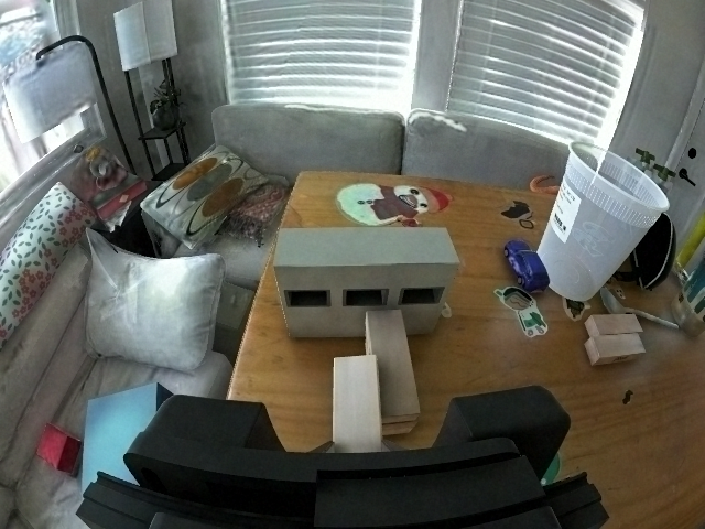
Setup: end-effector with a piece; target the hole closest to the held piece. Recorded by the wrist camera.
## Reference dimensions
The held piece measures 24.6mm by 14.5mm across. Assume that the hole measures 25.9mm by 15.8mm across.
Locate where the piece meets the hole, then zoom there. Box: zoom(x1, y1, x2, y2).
zoom(230, 220, 480, 470)
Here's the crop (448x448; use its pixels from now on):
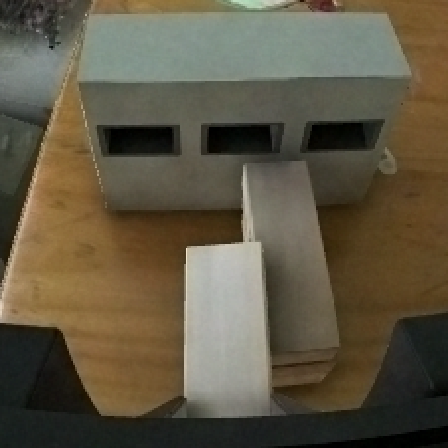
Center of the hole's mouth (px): [242, 139]
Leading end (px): [225, 253]
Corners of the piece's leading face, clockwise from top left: [185, 245], [261, 239], [264, 259], [192, 265]
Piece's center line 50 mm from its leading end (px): [230, 402]
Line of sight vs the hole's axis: 52 degrees
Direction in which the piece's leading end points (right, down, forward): [-0.02, -0.71, 0.71]
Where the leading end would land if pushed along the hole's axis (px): [219, 140]

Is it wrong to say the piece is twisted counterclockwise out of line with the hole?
No

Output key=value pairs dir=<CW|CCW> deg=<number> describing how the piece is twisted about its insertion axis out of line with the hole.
dir=CCW deg=9

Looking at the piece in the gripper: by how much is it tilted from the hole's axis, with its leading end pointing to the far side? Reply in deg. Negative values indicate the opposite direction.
0

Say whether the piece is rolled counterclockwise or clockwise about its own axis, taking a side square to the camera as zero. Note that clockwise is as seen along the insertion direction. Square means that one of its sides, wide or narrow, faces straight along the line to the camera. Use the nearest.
Counterclockwise

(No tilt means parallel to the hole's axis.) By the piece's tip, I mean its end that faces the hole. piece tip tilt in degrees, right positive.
2

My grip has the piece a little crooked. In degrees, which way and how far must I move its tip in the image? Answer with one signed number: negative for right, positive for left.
2°
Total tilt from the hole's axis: 2 degrees
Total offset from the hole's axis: 8.7 mm
